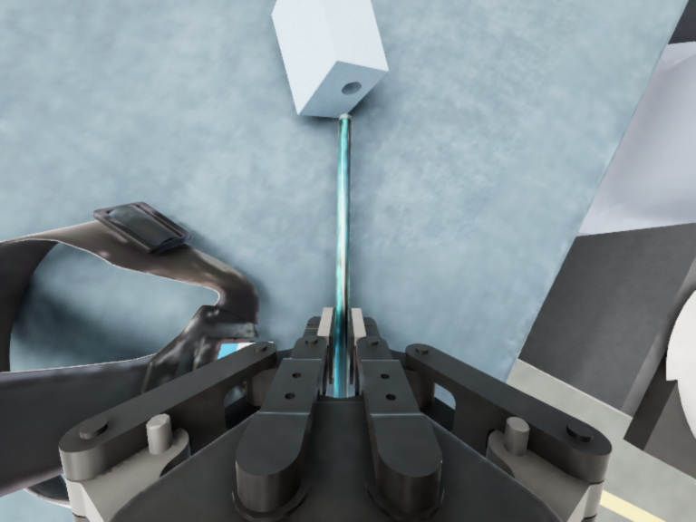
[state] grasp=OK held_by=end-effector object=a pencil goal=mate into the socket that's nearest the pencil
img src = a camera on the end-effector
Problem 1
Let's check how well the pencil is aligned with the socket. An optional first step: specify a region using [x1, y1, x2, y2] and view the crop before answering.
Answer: [280, 50, 410, 180]
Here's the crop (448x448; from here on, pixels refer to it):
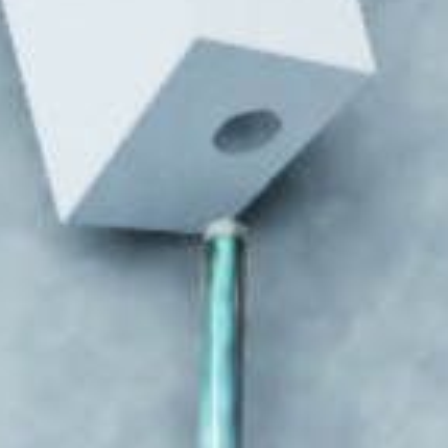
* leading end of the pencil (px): [226, 227]
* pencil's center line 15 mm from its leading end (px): [224, 320]
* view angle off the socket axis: 61°
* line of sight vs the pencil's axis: 63°
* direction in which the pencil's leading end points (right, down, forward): [0.02, -1.00, 0.01]
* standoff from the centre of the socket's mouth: 8.5 mm
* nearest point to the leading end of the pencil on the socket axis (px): [261, 187]
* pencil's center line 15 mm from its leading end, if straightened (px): [249, 318]
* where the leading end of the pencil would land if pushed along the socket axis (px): [212, 175]
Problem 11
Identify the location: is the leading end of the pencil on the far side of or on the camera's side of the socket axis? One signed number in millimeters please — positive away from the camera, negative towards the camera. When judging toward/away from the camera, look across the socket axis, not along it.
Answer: 8.4
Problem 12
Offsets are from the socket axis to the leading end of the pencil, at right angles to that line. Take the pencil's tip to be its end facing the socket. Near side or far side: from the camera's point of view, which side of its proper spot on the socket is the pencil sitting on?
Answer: Far side
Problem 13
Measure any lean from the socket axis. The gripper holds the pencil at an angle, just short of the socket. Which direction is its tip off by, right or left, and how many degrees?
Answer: Right, 15 degrees
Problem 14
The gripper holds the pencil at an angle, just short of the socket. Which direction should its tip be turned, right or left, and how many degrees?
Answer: Left, 15 degrees
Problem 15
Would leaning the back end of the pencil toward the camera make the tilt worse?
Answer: Yes
